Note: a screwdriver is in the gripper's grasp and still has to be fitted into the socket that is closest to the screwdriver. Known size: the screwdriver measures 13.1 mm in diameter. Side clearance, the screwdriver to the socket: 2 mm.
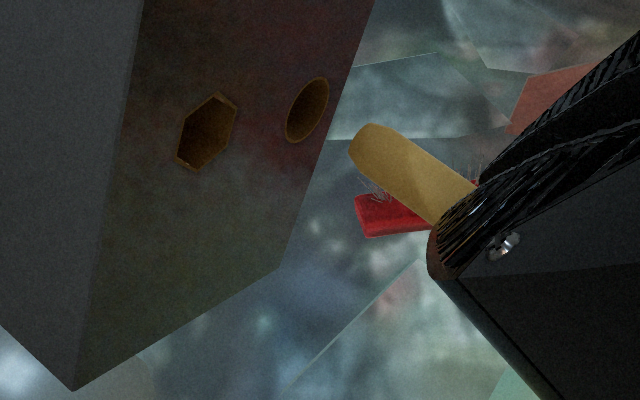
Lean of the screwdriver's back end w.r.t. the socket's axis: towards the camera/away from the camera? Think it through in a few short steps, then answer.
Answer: Leading end at [361, 139]
20 mm back along its center line: [427, 186]
If it were straight, that would be at [432, 178]
The difference has a component of 0.7 px towards the camera
At about 0.9 px/mm, that's 0.7 / 0.9 = 0.8 mm
Its back end leans asin(0.8 / 20) = 2° that way, so its leading end points away from the camera
Answer: towards
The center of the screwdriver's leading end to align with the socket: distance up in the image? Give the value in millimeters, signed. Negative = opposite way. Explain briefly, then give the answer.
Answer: Leading end at [361, 139], socket at [307, 110]
Gap along the axis ≈ 16.7 mm
Pushed straight in, it lands at [307, 110]
Its miss has a component of 0.1 px up in the image
Scale that way ≈ 3.96 px/mm
Offset = 0.1 / 3.96 = 0.0 mm
Answer: 0.0
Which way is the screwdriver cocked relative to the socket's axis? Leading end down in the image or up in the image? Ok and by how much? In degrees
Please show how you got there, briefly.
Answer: Leading end at [361, 139]
20 mm back along its center line: [427, 186]
If it were straight, that would be at [432, 178]
The difference has a component of 9.5 px down in the image
At about 4.36 px/mm, that's 9.5 / 4.36 = 2.2 mm
Its back end leans asin(2.2 / 20) = 6° that way, so its leading end points up in the image
Answer: 6° up
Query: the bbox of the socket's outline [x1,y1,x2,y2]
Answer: [286, 79, 327, 140]
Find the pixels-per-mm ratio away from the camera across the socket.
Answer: 1.7
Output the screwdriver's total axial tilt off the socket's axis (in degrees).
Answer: 7
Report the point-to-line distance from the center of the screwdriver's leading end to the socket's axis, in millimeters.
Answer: 0.3
